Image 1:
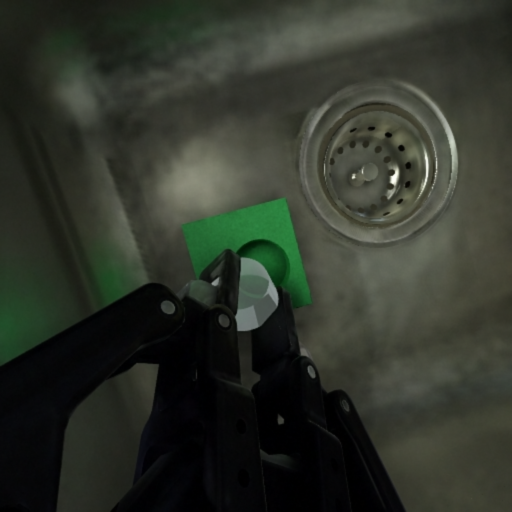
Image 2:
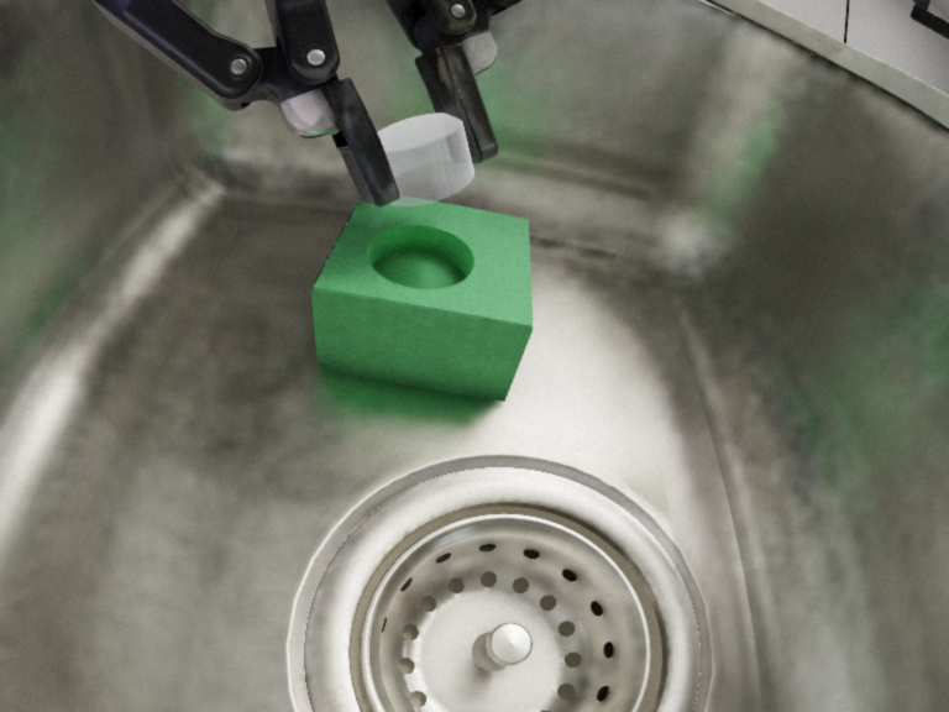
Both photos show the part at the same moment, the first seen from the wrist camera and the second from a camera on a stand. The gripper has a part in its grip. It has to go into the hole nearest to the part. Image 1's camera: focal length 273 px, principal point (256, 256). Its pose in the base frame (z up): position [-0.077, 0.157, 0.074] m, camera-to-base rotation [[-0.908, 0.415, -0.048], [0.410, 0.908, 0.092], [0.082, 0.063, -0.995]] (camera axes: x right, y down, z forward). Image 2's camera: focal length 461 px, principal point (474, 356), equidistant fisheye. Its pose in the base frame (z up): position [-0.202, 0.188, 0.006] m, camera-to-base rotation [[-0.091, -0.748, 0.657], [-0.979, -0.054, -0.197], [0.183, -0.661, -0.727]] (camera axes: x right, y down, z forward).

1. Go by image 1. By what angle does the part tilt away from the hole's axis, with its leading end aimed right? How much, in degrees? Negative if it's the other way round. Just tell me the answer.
-8

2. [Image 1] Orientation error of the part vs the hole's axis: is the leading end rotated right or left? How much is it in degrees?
left, 8°

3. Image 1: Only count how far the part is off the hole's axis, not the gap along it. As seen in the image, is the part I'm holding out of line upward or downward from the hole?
downward

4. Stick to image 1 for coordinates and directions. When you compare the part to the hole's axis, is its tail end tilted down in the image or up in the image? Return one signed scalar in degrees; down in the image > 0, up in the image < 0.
21

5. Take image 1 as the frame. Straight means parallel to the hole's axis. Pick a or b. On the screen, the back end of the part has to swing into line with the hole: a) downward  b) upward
b
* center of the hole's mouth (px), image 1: (260, 269)
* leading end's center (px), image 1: (240, 284)
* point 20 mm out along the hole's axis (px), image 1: (264, 273)
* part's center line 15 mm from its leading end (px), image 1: (245, 301)
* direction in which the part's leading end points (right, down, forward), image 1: [-0.21, -0.41, 0.89]
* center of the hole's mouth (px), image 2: (421, 254)
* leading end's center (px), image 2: (427, 181)
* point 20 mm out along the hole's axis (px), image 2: (429, 198)
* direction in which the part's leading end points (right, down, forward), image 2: [0.20, 0.65, 0.73]
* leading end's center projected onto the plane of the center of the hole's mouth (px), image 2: (420, 230)
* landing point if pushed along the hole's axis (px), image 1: (239, 279)

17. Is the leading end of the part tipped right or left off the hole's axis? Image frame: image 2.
right

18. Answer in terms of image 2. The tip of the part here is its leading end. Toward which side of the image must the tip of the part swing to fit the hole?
Left
